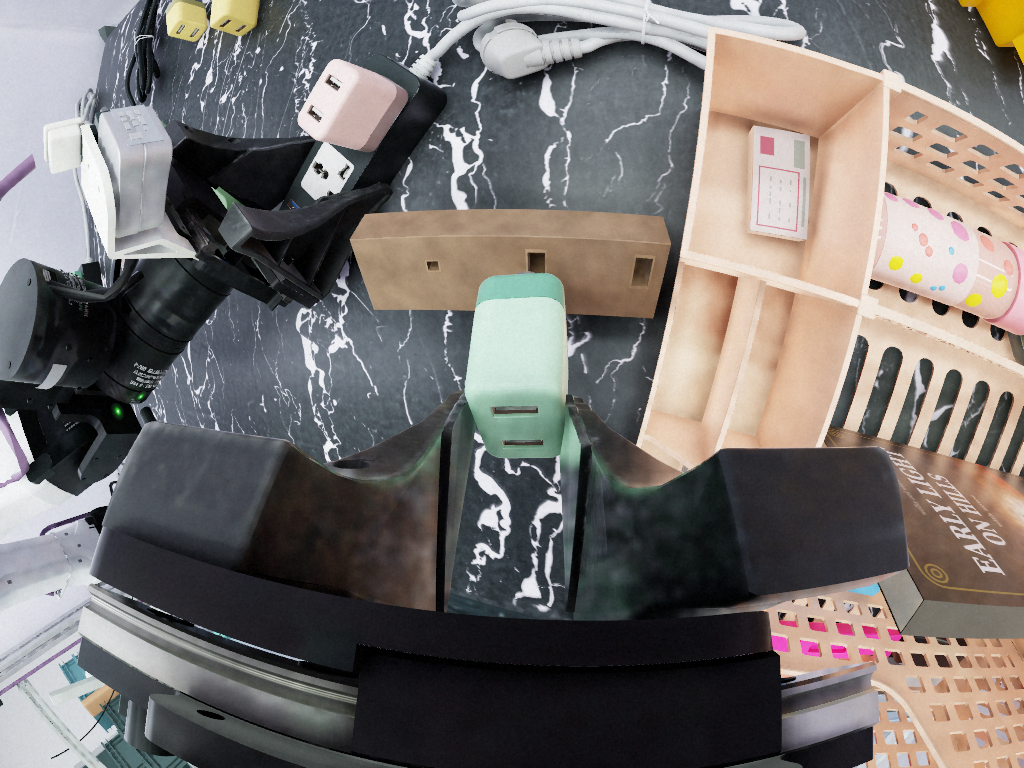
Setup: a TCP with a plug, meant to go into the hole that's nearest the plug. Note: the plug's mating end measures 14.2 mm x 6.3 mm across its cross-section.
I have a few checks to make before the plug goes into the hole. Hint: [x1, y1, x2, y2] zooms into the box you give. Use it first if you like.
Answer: [430, 180, 650, 400]
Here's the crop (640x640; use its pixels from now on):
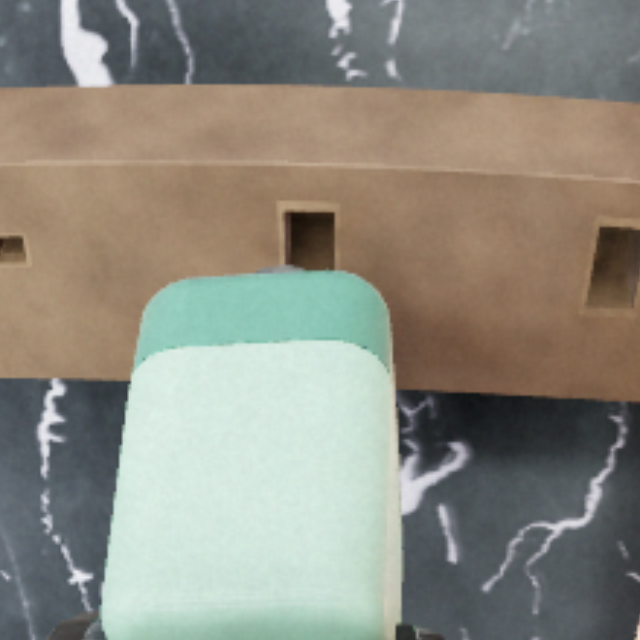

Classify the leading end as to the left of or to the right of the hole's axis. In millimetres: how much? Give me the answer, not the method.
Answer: Left, 2.4 mm

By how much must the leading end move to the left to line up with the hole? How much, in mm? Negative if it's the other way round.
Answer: -2.4

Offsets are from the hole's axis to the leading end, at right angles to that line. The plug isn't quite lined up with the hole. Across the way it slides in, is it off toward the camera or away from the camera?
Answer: toward

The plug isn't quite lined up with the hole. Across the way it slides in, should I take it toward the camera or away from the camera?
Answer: away

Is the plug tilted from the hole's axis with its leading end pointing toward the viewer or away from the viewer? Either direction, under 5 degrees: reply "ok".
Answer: ok

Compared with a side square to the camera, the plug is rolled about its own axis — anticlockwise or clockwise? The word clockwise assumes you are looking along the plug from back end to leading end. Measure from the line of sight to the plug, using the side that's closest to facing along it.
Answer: Anticlockwise

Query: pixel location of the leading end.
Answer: (286, 308)

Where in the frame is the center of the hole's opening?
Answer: (309, 253)

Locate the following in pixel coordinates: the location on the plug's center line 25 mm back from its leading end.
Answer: (277, 451)

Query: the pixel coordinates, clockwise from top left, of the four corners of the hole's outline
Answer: (283, 210), (334, 212), (334, 294), (285, 292)

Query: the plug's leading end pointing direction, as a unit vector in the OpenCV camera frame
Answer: [0.07, -0.80, 0.59]

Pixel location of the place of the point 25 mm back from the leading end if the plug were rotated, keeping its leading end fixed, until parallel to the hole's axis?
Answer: (271, 451)

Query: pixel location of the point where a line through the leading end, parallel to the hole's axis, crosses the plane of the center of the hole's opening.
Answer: (297, 205)

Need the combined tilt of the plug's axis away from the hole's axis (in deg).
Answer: 2 degrees
